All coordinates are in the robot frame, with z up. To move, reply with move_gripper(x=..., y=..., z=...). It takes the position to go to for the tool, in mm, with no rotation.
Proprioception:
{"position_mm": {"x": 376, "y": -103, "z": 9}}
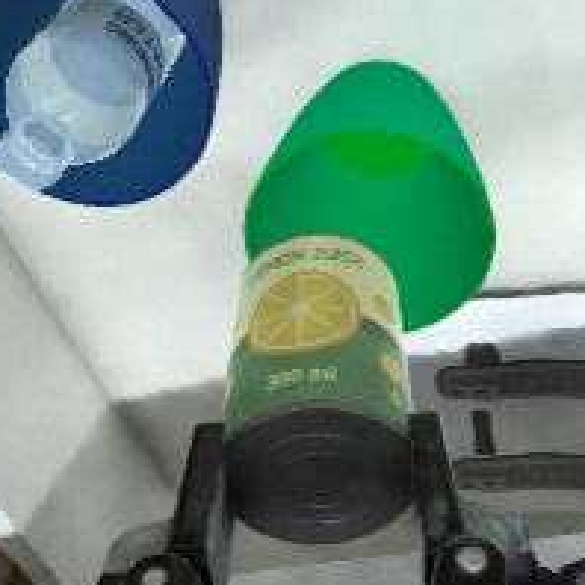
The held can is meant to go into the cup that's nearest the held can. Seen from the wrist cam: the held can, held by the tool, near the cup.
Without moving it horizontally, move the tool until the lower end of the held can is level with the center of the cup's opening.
move_gripper(x=376, y=-103, z=-28)
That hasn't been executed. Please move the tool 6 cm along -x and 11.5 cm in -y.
move_gripper(x=316, y=-218, z=9)
